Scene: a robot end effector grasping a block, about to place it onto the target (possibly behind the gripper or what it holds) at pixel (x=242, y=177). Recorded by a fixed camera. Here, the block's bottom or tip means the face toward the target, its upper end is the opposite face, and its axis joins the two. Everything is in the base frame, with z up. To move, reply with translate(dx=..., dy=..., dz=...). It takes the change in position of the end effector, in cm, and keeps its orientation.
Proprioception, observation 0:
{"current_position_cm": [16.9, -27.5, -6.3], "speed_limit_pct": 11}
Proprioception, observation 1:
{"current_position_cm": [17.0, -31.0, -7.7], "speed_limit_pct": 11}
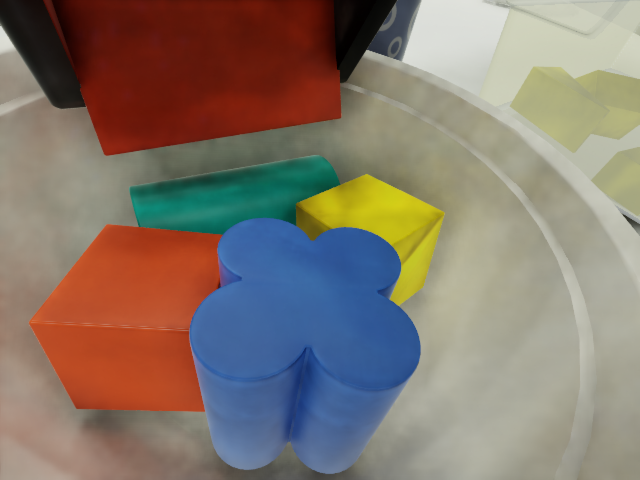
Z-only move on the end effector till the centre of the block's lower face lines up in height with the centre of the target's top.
translate(dx=0.0, dy=0.0, dz=-1.1)
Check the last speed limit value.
11%
